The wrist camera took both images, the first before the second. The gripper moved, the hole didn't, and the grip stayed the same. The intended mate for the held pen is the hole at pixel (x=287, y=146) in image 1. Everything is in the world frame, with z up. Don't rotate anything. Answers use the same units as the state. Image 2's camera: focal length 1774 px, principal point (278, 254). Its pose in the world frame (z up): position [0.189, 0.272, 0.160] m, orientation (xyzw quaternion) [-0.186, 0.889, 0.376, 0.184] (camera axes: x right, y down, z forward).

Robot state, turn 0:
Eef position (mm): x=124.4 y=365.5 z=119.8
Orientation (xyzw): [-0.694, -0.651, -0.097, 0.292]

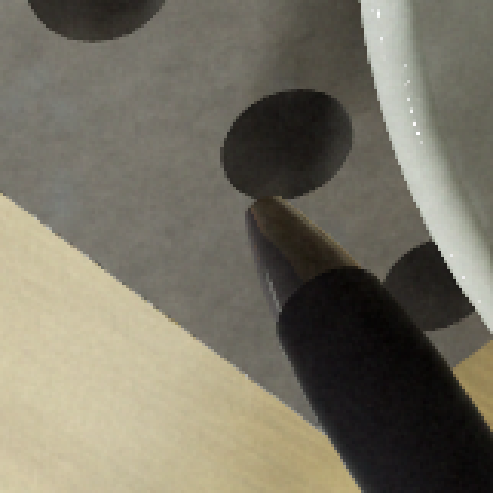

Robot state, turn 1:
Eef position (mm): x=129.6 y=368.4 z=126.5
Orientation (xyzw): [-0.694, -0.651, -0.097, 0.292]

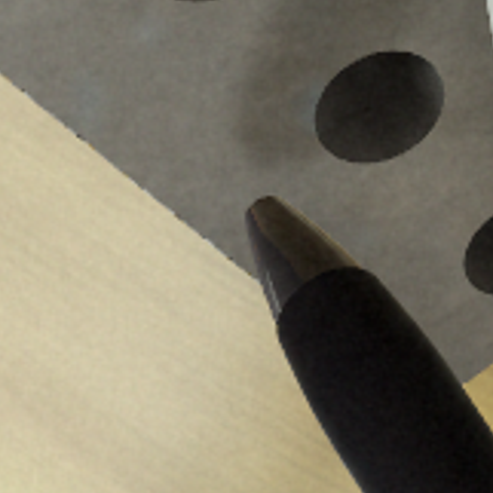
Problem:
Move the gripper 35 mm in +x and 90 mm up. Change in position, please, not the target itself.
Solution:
x=35.0 y=0.0 z=90.0
